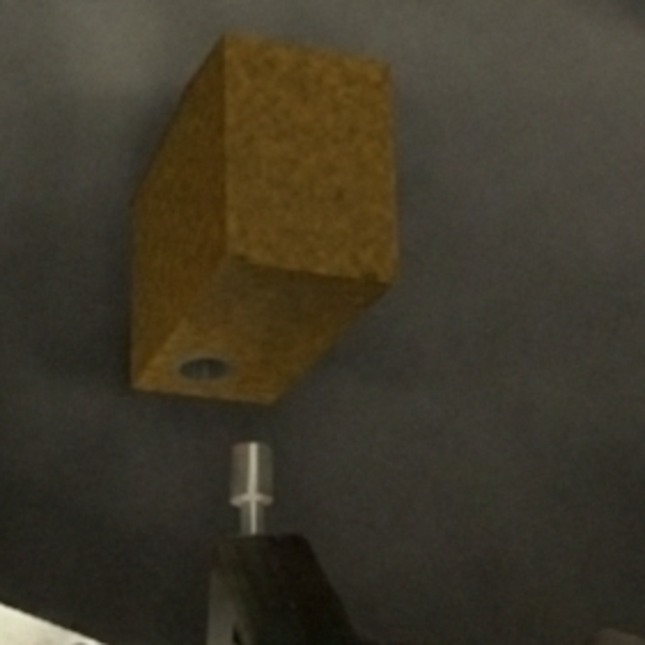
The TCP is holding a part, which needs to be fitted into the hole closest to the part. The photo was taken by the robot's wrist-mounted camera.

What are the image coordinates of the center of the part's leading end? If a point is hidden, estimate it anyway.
(250, 448)

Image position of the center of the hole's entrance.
(205, 369)

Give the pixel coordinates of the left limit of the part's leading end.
(229, 449)

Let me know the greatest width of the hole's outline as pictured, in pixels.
52 px

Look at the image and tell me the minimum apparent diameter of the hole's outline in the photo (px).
21 px

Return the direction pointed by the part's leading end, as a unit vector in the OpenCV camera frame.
[0.00, -0.97, 0.22]

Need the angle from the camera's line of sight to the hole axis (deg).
66.7°

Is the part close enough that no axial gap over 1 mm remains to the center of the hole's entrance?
No

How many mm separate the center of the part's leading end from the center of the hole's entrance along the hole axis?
12.5 mm

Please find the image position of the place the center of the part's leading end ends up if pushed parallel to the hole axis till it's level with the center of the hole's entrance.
(249, 360)

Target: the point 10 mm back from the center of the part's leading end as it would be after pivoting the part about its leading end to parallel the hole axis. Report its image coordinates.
(251, 521)

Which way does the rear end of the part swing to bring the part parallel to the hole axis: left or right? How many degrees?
Left, 0.5°

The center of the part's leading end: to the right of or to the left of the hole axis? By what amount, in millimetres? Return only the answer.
Right, 6.0 mm

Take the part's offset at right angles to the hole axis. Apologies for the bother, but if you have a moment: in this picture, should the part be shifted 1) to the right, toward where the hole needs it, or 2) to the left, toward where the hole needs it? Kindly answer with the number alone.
2

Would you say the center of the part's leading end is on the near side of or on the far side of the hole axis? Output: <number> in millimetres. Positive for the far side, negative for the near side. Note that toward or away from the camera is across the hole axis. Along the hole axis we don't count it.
-2.5

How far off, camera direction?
2.5 mm too close to the camera.
